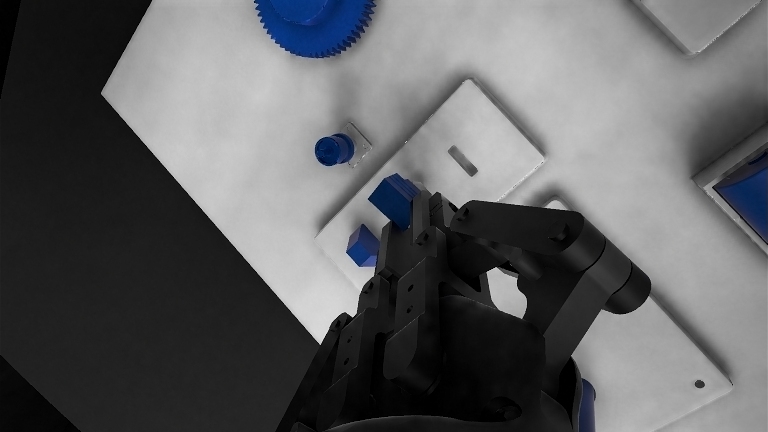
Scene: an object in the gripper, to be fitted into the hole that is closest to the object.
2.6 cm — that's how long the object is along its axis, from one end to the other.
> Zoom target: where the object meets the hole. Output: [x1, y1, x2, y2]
[370, 140, 470, 240]
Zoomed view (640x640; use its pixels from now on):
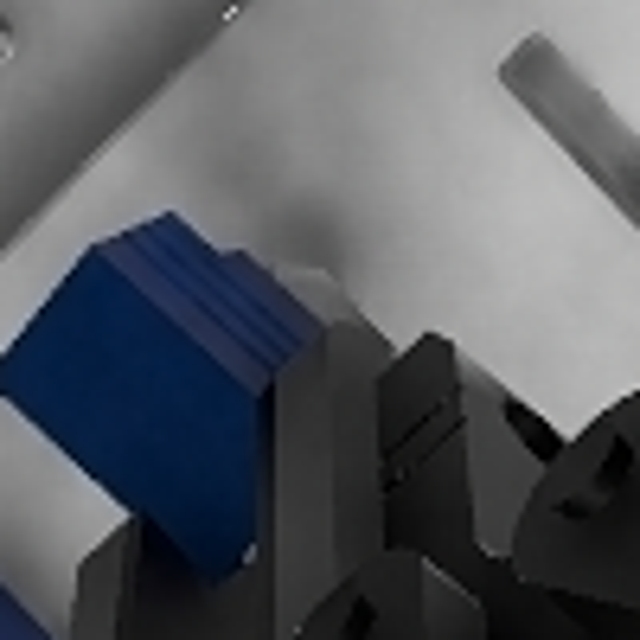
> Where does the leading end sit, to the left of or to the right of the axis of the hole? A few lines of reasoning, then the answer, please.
Leading end at [271, 346], hole at [327, 368]
Gap along the axis ≈ 8.3 mm
Pushed straight in, it lands at [305, 325]
Its miss has a component of 23.0 px left
Scale that way ≈ 12.72 px/mm
Offset = 23.0 / 12.72 = 1.8 mm
Final answer: Left
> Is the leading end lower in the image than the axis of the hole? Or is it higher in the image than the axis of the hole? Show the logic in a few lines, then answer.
Leading end at [271, 346], hole at [327, 368]
Gap along the axis ≈ 8.3 mm
Pushed straight in, it lands at [305, 325]
Its miss has a component of 41.6 px toward the top of the picture
Scale that way ≈ 12.95 px/mm
Offset = 41.6 / 12.95 = 3.2 mm
Final answer: Higher
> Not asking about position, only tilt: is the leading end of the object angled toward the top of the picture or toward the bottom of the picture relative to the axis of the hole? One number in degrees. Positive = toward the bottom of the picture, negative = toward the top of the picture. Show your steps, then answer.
Leading end at [271, 346]
20 mm back along its center line: [181, 401]
If it were straight, that would be at [181, 404]
The difference has a component of 3.5 px toward the top of the picture
At about 14.44 px/mm, that's 3.5 / 14.44 = 0.2 mm
Its rear end leans asin(0.2 / 20) = 1° that way, so its leading end points toward the bottom of the picture
Final answer: 1
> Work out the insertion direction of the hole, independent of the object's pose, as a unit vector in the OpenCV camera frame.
[0.36, -0.24, 0.90]
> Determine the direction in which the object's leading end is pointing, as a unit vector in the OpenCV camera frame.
[0.36, -0.22, 0.91]
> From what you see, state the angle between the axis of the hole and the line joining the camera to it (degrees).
21
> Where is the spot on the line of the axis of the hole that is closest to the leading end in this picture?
[294, 391]
